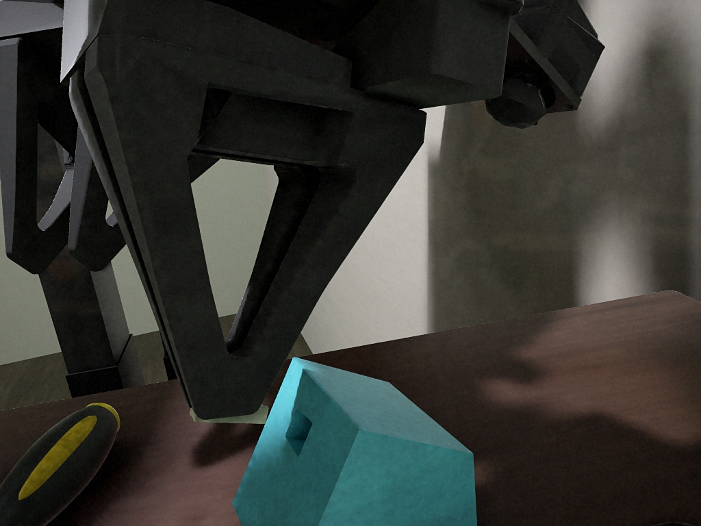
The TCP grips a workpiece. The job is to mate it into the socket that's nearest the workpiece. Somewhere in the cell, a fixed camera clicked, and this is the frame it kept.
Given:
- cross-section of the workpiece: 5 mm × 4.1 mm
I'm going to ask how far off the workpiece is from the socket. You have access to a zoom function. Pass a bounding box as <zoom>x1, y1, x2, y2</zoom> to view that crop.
<zoom>220, 330, 350, 460</zoom>
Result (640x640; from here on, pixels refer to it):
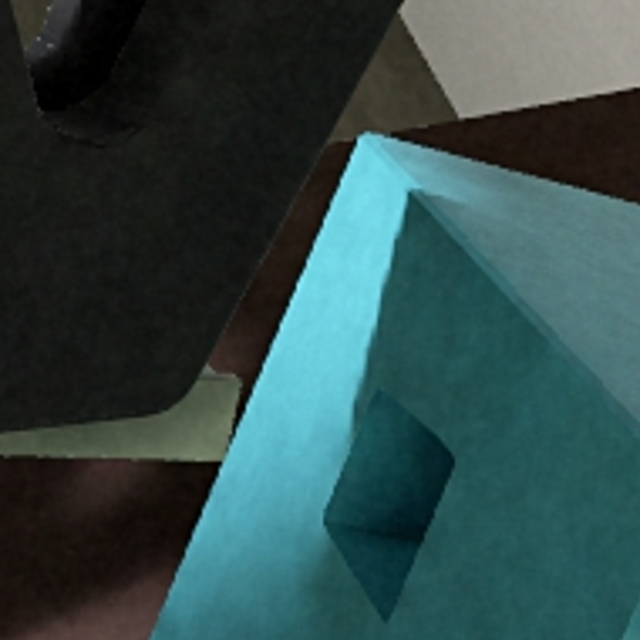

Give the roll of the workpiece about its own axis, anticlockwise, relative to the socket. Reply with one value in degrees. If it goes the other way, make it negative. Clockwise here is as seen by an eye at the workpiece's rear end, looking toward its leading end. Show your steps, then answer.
Across its leading end, its midline runs from [206, 444] to [223, 364]
Matched to the socket, that would run from [204, 442] to [226, 366]
So it's rolled about 8° anticlockwise
Answer: 8

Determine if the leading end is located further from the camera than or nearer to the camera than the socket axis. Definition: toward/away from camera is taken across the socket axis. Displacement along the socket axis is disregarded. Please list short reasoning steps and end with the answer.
Leading end at [215, 404], socket at [385, 493]
Gap along the axis ≈ 8.5 mm
Pushed straight in, it lands at [362, 435]
Its miss has a component of 34.4 px further from the camera
Scale that way ≈ 9.53 px/mm
Offset = 34.4 / 9.53 = 3.6 mm
Answer: further

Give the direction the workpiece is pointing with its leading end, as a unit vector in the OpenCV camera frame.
[0.82, 0.18, 0.54]
